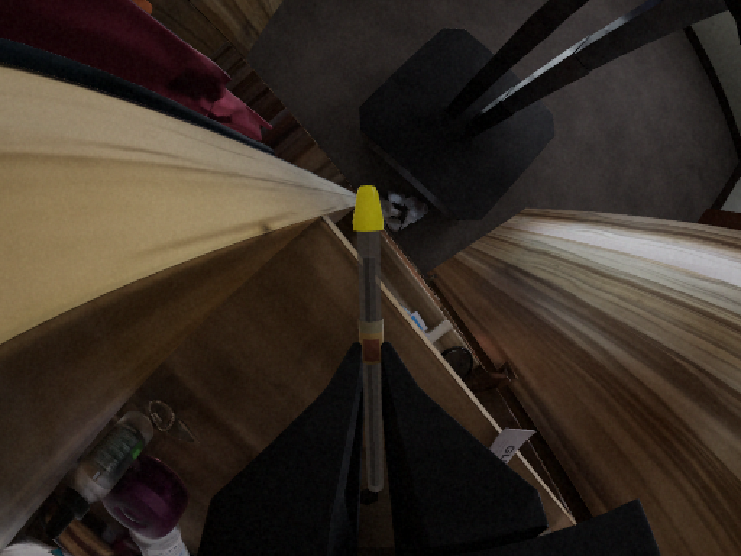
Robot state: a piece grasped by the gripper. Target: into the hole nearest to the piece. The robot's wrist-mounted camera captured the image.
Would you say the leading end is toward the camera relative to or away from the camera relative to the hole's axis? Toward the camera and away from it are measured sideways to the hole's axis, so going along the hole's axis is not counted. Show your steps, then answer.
Leading end at [375, 487], hole at [367, 497]
Gap along the axis ≈ 1.2 mm
Pushed straight in, it lands at [375, 489]
Its miss has a component of 7.3 px away from the camera
Scale that way ≈ 1.63 px/mm
Offset = 7.3 / 1.63 = 4.5 mm
Final answer: Away
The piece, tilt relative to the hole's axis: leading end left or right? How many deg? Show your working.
Leading end at [375, 487]
50 mm back along its center line: [373, 403]
If it were straight, that would be at [370, 403]
The difference has a component of 2.3 px right
At about 2.72 px/mm, that's 2.3 / 2.72 = 0.8 mm
Its tail end leans asin(0.8 / 50) = 1° that way, so its leading end points left
Final answer: 1 degree left
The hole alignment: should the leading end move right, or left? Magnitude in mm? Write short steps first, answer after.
Leading end at [375, 487], hole at [367, 497]
Gap along the axis ≈ 1.2 mm
Pushed straight in, it lands at [375, 489]
Its miss has a component of 8.9 px right
Scale that way ≈ 2.23 px/mm
Offset = 8.9 / 2.23 = 4.0 mm
Final answer: 4.0 mm left
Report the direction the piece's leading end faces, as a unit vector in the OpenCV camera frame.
[0.03, 0.97, 0.24]
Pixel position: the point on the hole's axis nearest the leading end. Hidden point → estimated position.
[367, 495]
